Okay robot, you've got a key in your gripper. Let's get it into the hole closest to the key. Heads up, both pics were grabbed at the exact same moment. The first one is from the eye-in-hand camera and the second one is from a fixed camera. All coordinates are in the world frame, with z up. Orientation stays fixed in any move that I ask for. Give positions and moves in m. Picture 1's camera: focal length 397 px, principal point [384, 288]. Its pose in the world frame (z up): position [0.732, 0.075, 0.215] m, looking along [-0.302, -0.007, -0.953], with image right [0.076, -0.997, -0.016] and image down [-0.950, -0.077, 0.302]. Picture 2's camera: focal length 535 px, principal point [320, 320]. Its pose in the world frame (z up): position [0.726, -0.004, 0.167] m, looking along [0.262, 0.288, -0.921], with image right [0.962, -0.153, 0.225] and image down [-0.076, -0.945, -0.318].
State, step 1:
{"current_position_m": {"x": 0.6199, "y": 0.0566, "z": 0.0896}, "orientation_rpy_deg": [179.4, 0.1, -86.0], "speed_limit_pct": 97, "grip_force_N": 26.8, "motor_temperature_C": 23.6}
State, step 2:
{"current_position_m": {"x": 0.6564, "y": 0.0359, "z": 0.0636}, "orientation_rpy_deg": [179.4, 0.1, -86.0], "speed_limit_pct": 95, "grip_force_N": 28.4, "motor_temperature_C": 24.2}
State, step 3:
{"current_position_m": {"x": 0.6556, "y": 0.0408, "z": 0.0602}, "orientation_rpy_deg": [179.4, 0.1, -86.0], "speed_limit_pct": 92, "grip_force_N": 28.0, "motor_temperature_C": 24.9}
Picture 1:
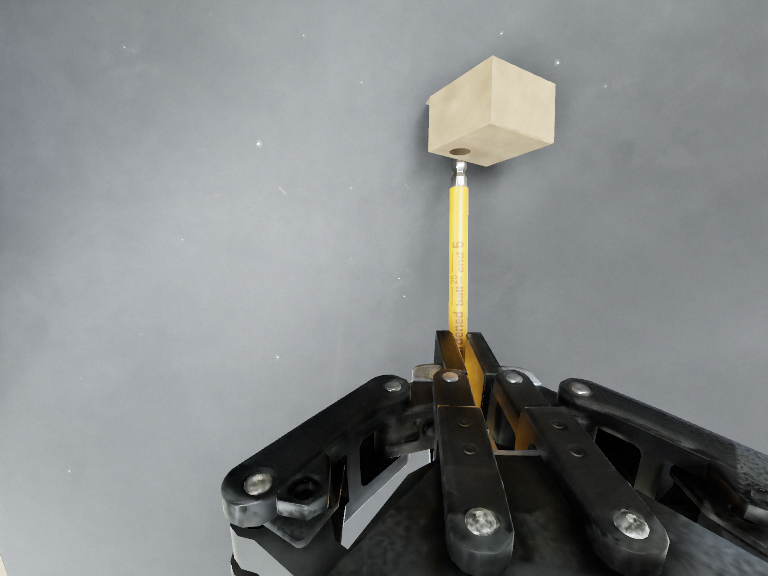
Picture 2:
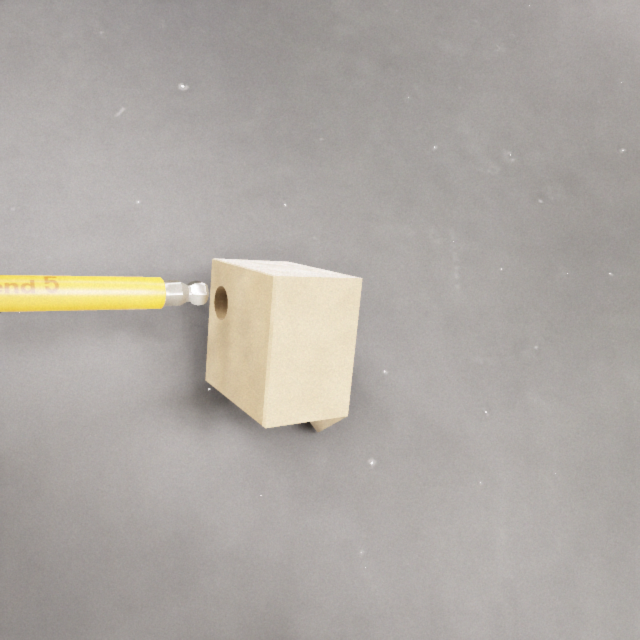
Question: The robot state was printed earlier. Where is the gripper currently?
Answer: {"x": 0.6556, "y": 0.0408, "z": 0.0602}

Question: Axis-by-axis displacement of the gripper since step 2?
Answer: {"x": -0.0008, "y": 0.0049, "z": -0.0034}

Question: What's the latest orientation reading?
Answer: [179.4, 0.1, -86.0]

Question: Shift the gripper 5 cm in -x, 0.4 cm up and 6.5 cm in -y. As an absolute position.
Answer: {"x": 0.6056, "y": -0.0242, "z": 0.0642}
